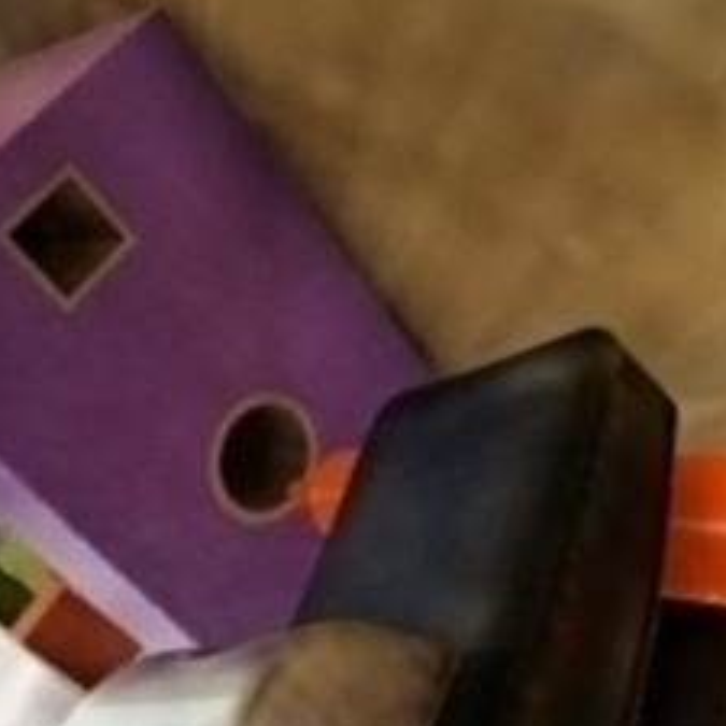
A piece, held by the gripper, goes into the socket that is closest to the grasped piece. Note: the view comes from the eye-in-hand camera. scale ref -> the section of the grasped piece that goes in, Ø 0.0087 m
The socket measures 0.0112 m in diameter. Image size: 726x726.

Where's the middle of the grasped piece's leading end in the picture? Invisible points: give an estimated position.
[293, 490]
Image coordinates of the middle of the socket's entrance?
[265, 457]
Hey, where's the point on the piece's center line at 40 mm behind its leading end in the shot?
[591, 511]
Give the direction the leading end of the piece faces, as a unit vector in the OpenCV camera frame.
[-0.60, 0.13, 0.79]
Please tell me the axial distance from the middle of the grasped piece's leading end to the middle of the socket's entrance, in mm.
2.3 mm
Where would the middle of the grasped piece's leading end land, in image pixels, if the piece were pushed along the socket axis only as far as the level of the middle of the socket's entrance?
[280, 486]
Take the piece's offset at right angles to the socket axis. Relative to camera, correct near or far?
Near
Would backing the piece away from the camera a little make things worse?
Yes
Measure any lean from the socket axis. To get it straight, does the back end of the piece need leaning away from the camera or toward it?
Away from the camera
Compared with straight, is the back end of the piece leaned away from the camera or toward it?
Toward the camera
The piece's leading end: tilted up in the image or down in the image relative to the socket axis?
Down
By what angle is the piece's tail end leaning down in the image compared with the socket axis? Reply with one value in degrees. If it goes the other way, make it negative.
-7
